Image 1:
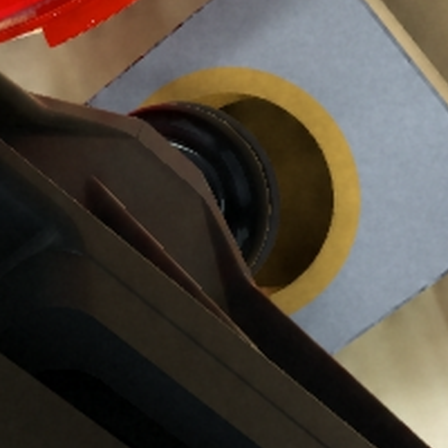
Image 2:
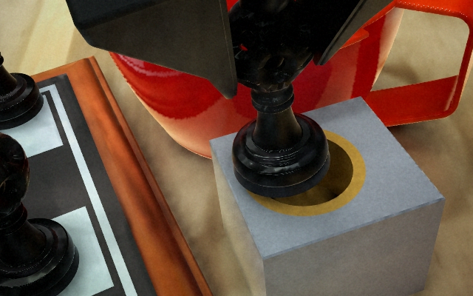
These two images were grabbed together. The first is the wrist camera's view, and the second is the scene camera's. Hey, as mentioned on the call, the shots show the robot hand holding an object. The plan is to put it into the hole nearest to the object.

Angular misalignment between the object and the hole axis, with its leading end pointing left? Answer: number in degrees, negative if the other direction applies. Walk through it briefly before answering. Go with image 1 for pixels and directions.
Leading end at x=181, y=204
10 mm back along its center line: x=159, y=208
If it were straight, that would be at x=163, y=206
The difference has a component of 4.3 px left
At about 6.65 px/mm, that's 4.3 / 6.65 = 0.6 mm
Its tail end leans asin(0.6 / 10) = 3° that way, so its leading end points right
Final answer: -3

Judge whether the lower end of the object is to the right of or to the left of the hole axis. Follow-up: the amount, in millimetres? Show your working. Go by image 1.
Leading end at x=181, y=204, hole at x=227, y=198
Gap along the axis ≈ 2.1 mm
Pushed straight in, it lands at x=184, y=203
Its miss has a component of 43.0 px left
Scale that way ≈ 6.41 px/mm
Offset = 43.0 / 6.41 = 6.7 mm
Final answer: 6.7 mm left

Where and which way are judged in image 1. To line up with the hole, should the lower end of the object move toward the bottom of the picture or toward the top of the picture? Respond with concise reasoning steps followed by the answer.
Leading end at x=181, y=204, hole at x=227, y=198
Gap along the axis ≈ 2.1 mm
Pushed straight in, it lands at x=184, y=203
Its miss has a component of 6.1 px toward the bottom of the picture
Scale that way ≈ 6.56 px/mm
Offset = 6.1 / 6.56 = 0.9 mm
Final answer: Up

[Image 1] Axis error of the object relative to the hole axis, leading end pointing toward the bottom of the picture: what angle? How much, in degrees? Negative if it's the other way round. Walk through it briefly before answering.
Leading end at x=181, y=204
10 mm back along its center line: x=159, y=208
If it were straight, that would be at x=163, y=206
The difference has a component of 1.7 px toward the bottom of the picture
At about 6.89 px/mm, that's 1.7 / 6.89 = 0.2 mm
Its tail end leans asin(0.2 / 10) = 1° that way, so its leading end points toward the top of the picture
Final answer: -1

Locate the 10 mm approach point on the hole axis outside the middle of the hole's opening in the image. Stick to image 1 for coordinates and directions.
x=212, y=200

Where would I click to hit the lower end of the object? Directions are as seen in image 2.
x=281, y=162

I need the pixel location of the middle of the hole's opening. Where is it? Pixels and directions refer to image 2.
x=302, y=168

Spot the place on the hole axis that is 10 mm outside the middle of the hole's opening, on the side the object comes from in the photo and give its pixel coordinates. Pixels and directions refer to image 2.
x=302, y=145

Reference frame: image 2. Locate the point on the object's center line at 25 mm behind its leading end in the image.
x=272, y=101

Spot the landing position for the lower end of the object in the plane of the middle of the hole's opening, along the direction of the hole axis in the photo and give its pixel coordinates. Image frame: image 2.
x=281, y=166
